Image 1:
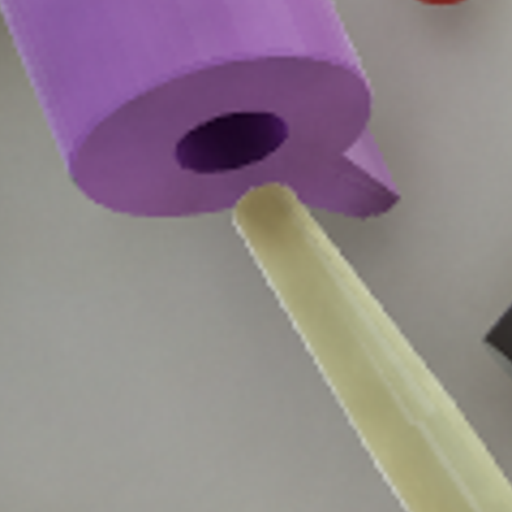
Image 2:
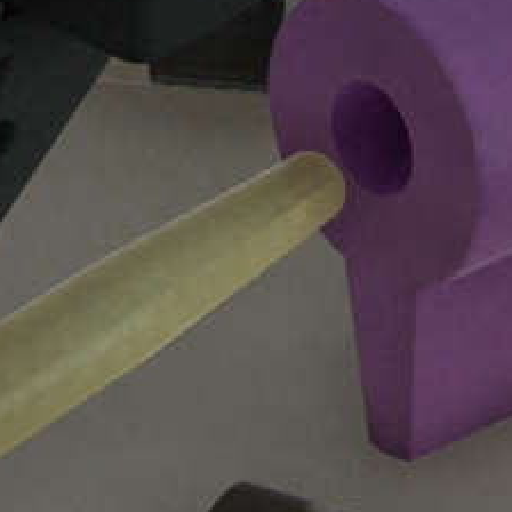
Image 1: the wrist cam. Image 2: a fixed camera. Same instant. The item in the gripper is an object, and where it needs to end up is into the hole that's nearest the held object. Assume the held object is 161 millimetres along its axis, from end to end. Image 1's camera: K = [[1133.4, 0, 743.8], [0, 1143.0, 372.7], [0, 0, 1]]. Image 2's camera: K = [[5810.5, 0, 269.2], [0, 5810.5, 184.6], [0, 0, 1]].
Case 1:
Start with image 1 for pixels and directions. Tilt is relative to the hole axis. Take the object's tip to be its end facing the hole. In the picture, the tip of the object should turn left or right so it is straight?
right
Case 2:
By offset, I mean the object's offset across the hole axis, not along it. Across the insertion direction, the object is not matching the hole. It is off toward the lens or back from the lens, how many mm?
Back from the lens, 3.2 mm.
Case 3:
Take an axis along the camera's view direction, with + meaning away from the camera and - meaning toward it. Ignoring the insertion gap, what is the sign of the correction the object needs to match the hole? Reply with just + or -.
-
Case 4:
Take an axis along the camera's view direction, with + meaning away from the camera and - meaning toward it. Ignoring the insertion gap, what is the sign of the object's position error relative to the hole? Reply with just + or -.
+
